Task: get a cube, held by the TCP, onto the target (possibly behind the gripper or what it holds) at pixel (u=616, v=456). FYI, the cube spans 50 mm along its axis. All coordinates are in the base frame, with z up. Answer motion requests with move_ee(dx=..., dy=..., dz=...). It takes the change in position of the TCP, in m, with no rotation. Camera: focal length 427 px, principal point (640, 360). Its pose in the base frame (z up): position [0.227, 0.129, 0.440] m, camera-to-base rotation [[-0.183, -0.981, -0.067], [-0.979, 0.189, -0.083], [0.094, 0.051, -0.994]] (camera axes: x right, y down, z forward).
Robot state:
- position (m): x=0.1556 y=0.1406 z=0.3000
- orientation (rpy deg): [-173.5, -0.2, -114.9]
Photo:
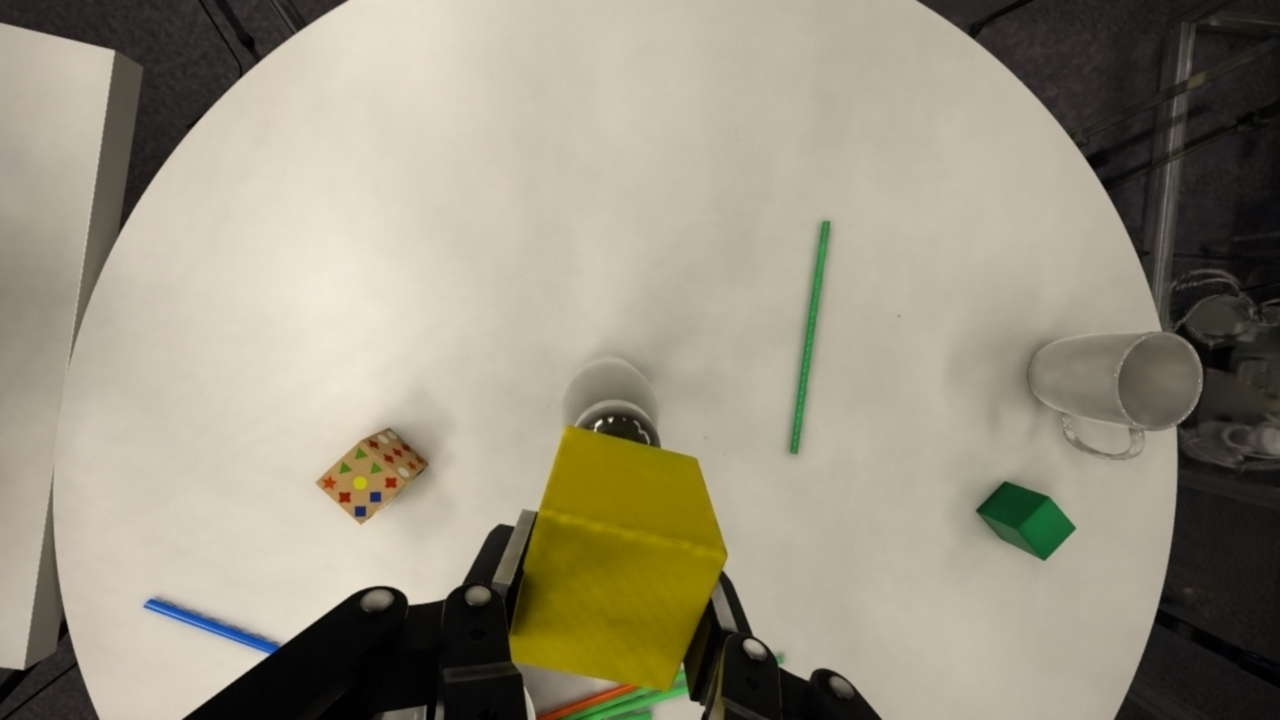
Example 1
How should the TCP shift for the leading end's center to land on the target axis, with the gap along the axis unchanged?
move_ee(dx=0.0065, dy=-0.0028, dz=0.0000)

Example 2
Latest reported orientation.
[-173.5, -0.2, -114.9]
